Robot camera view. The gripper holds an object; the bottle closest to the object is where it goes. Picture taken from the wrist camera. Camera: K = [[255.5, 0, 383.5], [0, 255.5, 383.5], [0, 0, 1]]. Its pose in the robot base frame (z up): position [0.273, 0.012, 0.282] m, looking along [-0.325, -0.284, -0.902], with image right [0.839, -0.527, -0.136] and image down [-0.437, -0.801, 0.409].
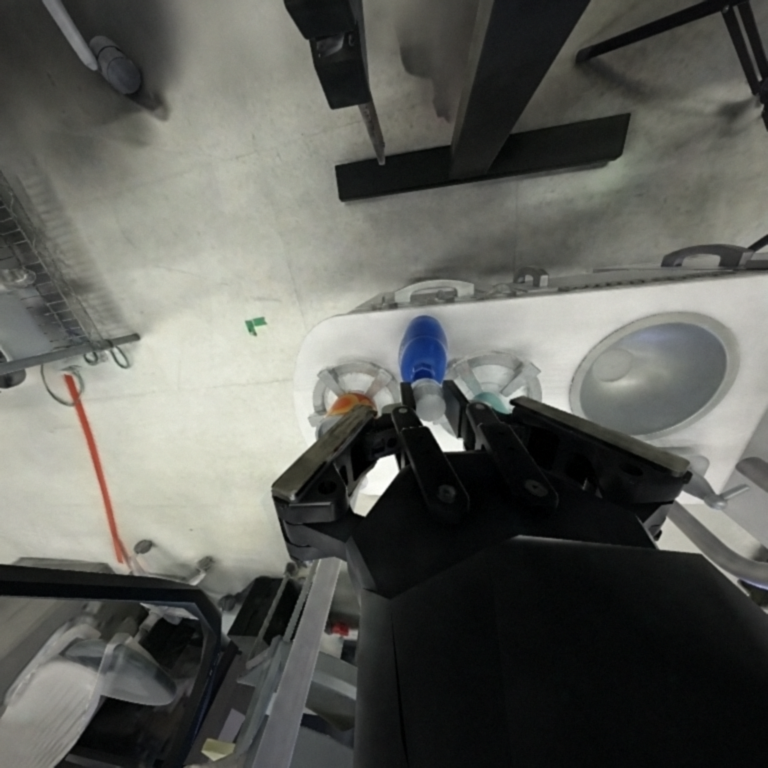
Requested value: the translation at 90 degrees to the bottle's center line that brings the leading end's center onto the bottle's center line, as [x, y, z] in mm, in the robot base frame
[-2.3, -1.8, 0.0]
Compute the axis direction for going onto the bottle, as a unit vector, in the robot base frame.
[0.00, 0.00, -1.00]
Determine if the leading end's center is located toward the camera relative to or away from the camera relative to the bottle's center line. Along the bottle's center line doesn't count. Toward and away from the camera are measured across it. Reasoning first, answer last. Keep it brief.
Leading end at (424, 394), bottle at (423, 378)
Gap along the axis ≈ 35.9 mm
Pushed straight on, it lands at (424, 375)
Its miss has a component of 3.0 px toward the camera
Scale that way ≈ 1.11 px/mm
Offset = 3.0 / 1.11 = 2.7 mm
Answer: toward
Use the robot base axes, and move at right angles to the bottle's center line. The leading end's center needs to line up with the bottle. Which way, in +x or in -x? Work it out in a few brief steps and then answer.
Move right ≈ -1.2 mm, along [0.88, -0.47, 0.00]
Move away from the camera ≈ 2.7 mm, along [-0.47, -0.88, 0.00]
x: -1.2 × 0.88 + 2.7 × -0.47 = -2.3 mm
Answer: -x
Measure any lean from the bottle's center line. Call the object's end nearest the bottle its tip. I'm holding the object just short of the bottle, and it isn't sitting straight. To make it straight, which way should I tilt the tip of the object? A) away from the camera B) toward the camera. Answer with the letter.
B
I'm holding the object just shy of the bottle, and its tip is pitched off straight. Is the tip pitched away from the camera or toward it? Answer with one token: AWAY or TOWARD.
AWAY
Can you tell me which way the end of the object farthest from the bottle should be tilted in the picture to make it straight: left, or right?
Left
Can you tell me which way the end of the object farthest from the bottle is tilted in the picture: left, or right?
Right
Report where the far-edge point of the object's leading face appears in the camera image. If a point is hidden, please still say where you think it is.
(425, 410)
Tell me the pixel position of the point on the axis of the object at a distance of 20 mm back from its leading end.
(429, 406)
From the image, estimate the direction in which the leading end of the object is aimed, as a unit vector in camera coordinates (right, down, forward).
[-0.01, -0.32, 0.95]
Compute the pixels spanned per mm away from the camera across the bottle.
1.1
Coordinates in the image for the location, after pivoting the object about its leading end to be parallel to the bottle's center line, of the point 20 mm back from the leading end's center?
(425, 408)
